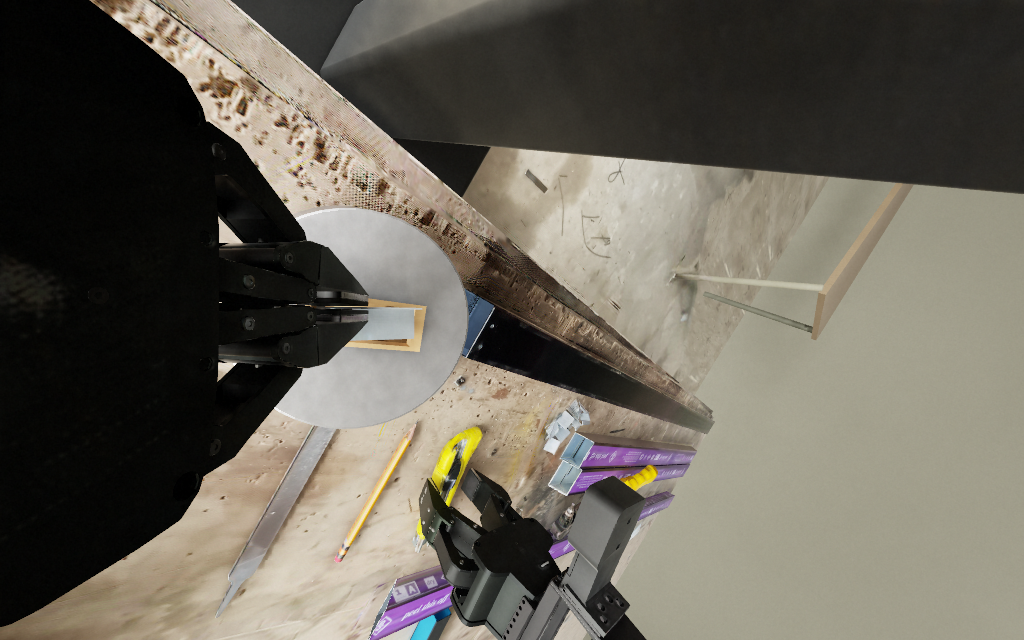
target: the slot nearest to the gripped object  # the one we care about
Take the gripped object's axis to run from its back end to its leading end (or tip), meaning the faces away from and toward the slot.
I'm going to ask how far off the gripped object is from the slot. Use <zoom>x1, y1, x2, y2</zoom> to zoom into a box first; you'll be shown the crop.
<zoom>260, 220, 490, 450</zoom>
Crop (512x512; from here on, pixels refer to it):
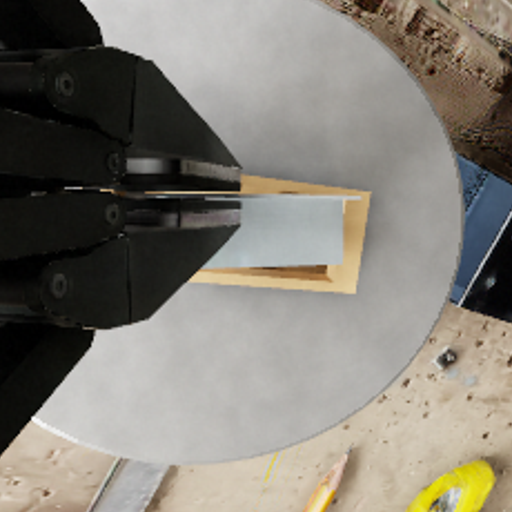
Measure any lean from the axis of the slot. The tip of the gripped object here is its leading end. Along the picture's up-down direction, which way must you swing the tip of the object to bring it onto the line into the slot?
Upward
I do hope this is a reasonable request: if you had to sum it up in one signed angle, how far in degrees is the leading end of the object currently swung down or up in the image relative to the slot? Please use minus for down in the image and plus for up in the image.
-7°
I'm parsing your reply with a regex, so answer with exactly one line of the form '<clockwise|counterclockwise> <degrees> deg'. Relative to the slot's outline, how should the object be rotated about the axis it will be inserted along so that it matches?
clockwise 7 deg
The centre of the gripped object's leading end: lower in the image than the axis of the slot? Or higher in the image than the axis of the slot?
Higher
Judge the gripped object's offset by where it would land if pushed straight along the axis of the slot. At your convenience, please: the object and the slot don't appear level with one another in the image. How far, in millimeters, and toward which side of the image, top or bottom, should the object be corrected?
Toward the bottom, 1 mm
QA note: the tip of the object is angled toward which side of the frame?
Left
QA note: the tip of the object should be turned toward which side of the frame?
Right
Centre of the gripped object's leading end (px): (241, 230)
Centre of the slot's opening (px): (232, 229)
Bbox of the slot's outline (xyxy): [103, 168, 346, 282]
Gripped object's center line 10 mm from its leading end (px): (247, 232)
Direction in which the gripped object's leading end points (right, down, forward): [-0.50, -0.03, 0.86]
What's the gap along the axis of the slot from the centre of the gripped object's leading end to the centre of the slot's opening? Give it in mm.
Hard to tell when looking along the axis: probably 5 to 26 mm. A look from the side would help.
